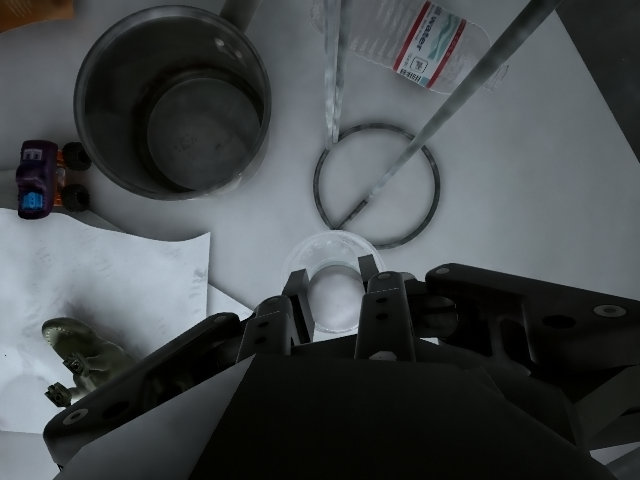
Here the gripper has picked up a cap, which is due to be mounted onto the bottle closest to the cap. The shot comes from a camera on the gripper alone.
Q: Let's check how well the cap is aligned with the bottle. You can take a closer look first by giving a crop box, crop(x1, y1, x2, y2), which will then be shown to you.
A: crop(290, 220, 400, 330)
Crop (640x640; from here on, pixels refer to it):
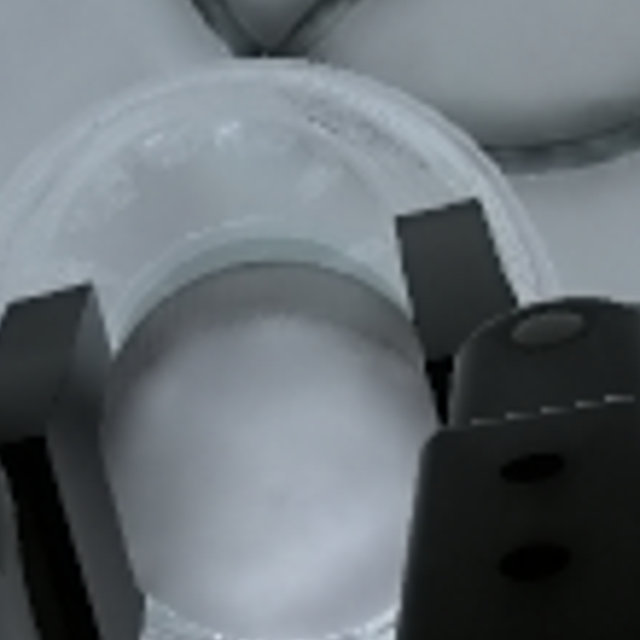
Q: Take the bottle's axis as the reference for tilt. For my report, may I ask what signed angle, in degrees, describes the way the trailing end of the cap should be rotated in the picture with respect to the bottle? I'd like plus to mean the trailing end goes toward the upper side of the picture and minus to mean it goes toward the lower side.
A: +17°
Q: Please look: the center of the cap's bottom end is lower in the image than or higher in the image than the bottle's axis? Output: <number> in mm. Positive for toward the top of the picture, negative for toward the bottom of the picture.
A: 0
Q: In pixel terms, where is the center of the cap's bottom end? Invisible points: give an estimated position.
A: (276, 426)
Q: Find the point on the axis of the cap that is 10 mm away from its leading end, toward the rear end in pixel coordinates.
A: (278, 482)
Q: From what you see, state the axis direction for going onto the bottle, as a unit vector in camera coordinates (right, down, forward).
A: [0.00, 0.03, 1.00]
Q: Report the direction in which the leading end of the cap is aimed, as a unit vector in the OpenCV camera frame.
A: [0.03, -0.27, 0.96]
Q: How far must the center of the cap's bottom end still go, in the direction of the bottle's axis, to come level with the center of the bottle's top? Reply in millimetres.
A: Hard to tell when looking along the axis: probably 0 to 18 mm. A side view would settle it.
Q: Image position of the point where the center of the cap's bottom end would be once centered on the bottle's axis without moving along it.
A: (279, 421)
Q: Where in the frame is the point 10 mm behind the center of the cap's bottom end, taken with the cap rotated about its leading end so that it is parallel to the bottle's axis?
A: (282, 442)
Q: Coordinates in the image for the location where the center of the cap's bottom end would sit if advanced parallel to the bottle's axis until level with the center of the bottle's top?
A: (269, 411)
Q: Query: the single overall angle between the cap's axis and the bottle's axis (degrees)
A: 18
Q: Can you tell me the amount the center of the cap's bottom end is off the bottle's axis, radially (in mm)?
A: 0
